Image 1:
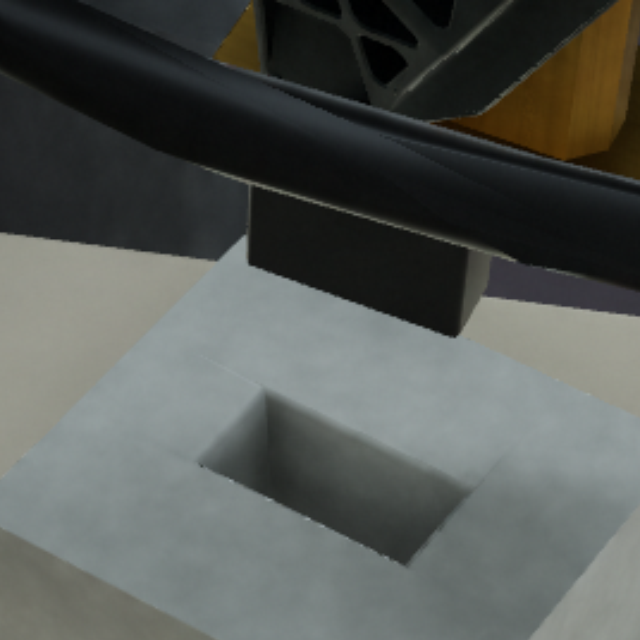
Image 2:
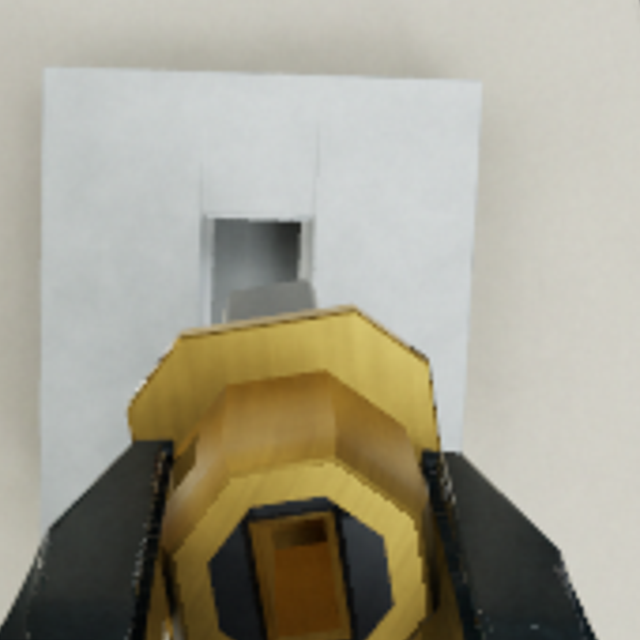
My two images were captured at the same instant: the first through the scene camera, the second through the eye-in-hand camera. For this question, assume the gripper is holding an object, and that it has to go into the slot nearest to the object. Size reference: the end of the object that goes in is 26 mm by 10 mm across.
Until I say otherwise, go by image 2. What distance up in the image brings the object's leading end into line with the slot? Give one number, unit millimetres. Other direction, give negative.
3.2
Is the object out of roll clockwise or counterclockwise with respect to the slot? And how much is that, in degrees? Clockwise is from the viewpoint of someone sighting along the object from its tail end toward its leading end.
10.6 degrees counterclockwise
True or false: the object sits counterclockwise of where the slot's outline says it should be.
True.
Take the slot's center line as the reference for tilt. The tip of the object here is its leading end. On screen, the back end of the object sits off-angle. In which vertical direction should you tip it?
Up
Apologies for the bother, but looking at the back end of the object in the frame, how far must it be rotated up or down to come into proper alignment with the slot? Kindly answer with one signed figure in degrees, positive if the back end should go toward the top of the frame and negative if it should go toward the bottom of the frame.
+5.2°
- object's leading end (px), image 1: x=366, y=277
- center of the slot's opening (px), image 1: x=333, y=474
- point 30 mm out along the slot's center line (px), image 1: x=325, y=293
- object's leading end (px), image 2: x=286, y=396
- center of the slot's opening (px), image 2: x=254, y=331
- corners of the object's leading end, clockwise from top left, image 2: x=223, y=290, x=313, y=276, x=346, y=498, x=259, y=510
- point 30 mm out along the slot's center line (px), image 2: x=254, y=366
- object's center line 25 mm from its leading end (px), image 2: x=291, y=462
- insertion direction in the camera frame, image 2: [0.01, -0.19, 0.98]
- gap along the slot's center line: 31.1 mm
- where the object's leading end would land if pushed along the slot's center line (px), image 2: x=281, y=355
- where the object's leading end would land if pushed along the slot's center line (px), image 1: x=372, y=466
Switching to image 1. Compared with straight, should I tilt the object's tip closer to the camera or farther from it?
Closer to the camera.
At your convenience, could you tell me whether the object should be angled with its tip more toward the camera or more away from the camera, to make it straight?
Toward
